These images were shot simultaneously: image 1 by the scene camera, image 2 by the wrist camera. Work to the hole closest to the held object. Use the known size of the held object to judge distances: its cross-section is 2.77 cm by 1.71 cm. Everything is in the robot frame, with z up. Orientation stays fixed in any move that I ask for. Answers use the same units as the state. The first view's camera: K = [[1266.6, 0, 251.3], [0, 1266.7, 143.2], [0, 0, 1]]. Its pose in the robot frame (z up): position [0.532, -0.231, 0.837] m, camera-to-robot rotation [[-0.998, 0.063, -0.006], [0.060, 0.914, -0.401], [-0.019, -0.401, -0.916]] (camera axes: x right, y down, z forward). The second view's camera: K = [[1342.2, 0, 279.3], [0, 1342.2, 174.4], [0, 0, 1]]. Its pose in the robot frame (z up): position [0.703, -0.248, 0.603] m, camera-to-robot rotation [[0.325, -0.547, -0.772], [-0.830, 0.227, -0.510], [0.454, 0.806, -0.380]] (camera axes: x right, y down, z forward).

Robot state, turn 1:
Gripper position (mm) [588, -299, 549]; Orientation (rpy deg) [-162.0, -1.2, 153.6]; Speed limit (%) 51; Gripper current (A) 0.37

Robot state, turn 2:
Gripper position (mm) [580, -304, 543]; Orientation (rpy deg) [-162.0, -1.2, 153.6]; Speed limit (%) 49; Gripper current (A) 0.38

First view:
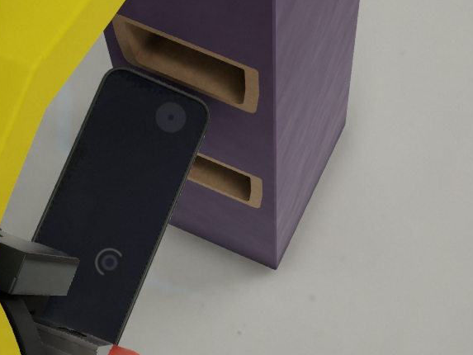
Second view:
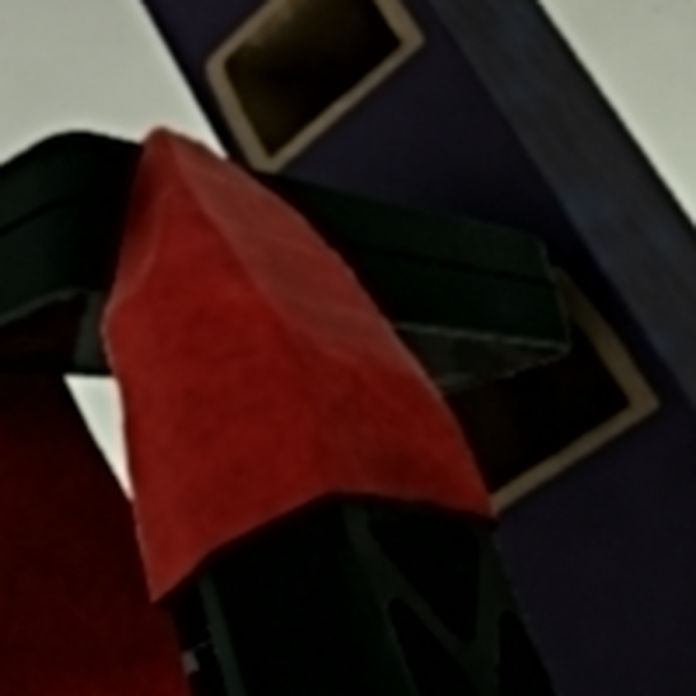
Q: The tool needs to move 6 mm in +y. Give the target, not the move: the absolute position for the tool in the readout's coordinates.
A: [580, -298, 543]
